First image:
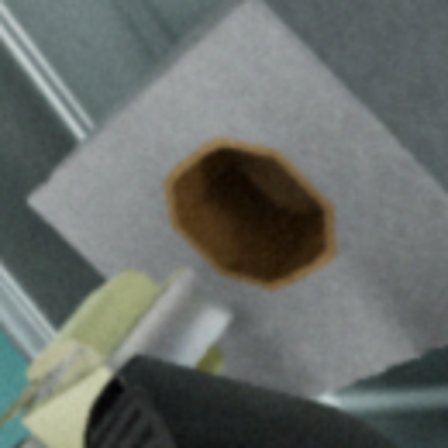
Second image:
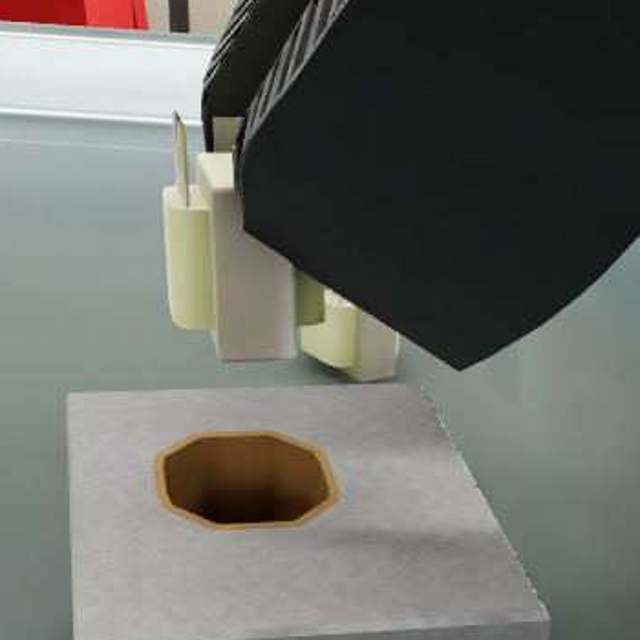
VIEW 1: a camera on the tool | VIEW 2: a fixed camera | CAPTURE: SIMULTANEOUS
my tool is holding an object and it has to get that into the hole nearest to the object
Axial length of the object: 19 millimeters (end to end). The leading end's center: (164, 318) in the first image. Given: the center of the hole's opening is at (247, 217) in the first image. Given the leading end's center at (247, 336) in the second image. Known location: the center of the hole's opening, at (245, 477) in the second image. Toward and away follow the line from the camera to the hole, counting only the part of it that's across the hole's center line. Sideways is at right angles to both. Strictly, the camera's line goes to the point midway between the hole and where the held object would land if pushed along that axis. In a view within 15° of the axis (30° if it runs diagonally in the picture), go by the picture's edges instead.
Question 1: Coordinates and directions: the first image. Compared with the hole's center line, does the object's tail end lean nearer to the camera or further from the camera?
Nearer
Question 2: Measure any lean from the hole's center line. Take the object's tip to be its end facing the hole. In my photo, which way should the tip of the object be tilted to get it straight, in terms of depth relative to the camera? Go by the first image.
Toward the camera
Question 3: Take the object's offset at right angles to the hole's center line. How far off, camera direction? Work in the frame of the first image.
2 mm too far from the camera.
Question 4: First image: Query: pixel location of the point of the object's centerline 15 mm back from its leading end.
(80, 423)
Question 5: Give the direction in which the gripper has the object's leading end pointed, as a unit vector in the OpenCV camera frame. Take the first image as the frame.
[0.51, -0.66, 0.55]
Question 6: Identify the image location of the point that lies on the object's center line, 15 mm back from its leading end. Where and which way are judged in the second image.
(240, 162)
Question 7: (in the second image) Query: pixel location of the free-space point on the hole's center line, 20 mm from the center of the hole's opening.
(242, 272)
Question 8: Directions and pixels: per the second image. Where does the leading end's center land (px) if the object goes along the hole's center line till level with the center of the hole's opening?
(249, 483)
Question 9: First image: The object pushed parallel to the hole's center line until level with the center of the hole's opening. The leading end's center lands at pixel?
(241, 223)
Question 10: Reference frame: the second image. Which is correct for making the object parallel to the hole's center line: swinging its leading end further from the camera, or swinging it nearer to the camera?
Further
